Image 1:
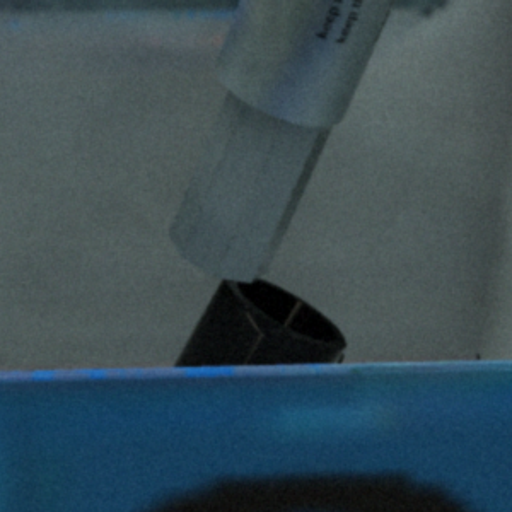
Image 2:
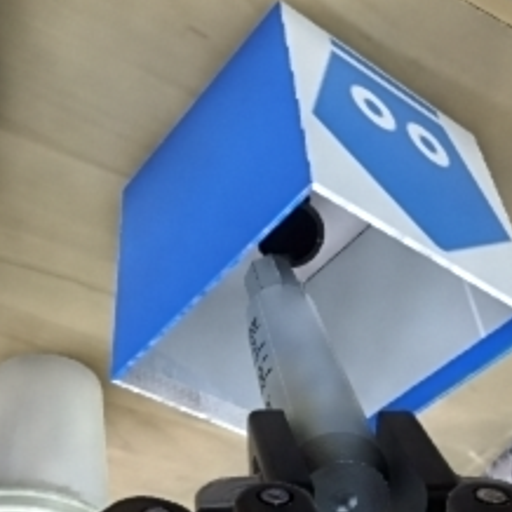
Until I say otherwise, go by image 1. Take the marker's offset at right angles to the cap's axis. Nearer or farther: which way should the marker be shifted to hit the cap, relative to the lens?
Farther

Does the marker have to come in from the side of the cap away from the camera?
No

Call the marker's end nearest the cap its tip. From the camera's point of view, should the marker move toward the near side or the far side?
Toward the far side.

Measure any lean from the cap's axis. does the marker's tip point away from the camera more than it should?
yes

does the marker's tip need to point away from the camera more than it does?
no

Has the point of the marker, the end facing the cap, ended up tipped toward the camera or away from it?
Away from it

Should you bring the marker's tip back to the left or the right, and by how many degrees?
The left, 6°

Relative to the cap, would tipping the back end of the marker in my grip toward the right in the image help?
Yes

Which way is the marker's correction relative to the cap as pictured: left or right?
Right

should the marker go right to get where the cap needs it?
yes

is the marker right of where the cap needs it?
no
